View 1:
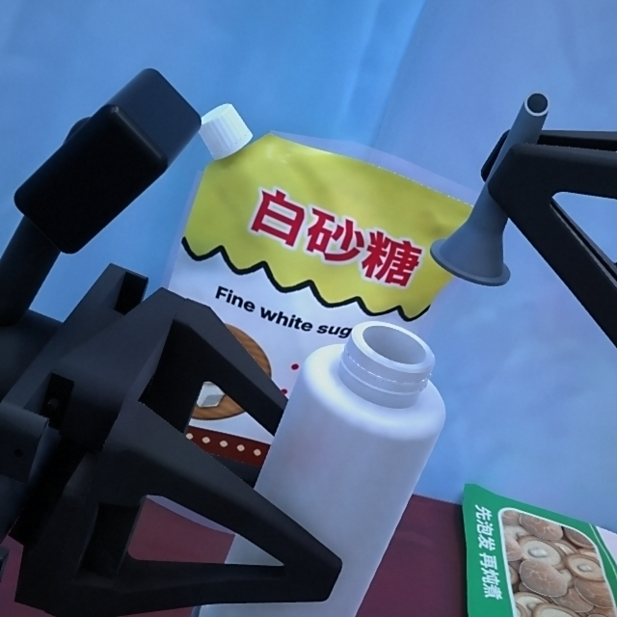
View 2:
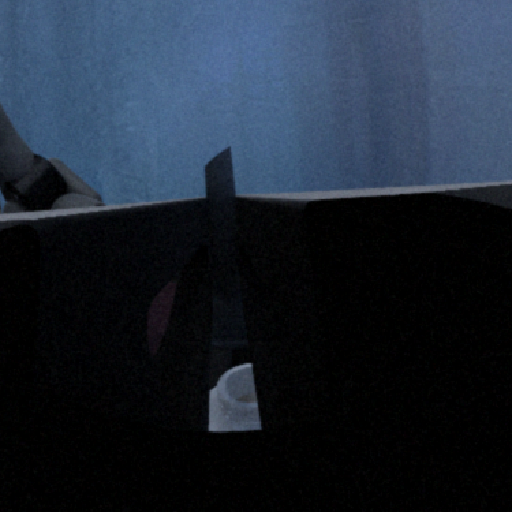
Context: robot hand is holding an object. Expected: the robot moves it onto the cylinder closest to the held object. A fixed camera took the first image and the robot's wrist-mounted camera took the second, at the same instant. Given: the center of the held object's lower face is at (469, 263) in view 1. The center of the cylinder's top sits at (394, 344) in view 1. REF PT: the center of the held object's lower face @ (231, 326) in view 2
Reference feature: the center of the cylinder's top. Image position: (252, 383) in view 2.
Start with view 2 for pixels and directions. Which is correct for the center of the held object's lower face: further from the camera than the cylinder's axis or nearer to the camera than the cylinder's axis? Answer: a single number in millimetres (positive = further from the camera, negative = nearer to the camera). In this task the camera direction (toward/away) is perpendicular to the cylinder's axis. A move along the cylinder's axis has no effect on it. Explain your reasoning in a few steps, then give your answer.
View 2: bottom at (231, 326), cylinder at (252, 383)
View 1: bottom at (469, 263), cylinder at (394, 344)
Let g be the gap along the axis, d the offset away from view 2's camera, and s the offset to the right in view 2
s ≈ -4.7 mm
In view 2 it looks 16.9 mm out along the axis: 0.72 g + 0.69 d + 0.02 s = 16.9
In view 1 it looks 27.7 mm out along the axis: 0.89 g - 0.15 d + 0.43 s = 27.7
Solving: g = 31.9 mm, d = -8.7 mm
=> -8.7

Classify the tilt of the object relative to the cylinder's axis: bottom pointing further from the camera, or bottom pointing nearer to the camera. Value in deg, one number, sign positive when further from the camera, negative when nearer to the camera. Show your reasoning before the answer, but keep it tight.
If it were straight, the object would be seen about 56° from end-on
It's seen about 57° from end-on
Its rear end leans 57 - 56 = 1° further from the camera, so its bottom points nearer to the camera
=> -1
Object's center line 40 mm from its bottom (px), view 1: (526, 129)
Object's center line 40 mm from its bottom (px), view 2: (219, 186)
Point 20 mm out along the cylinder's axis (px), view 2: (248, 339)
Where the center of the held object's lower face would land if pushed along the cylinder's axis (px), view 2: (239, 402)
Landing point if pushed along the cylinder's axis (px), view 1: (425, 360)
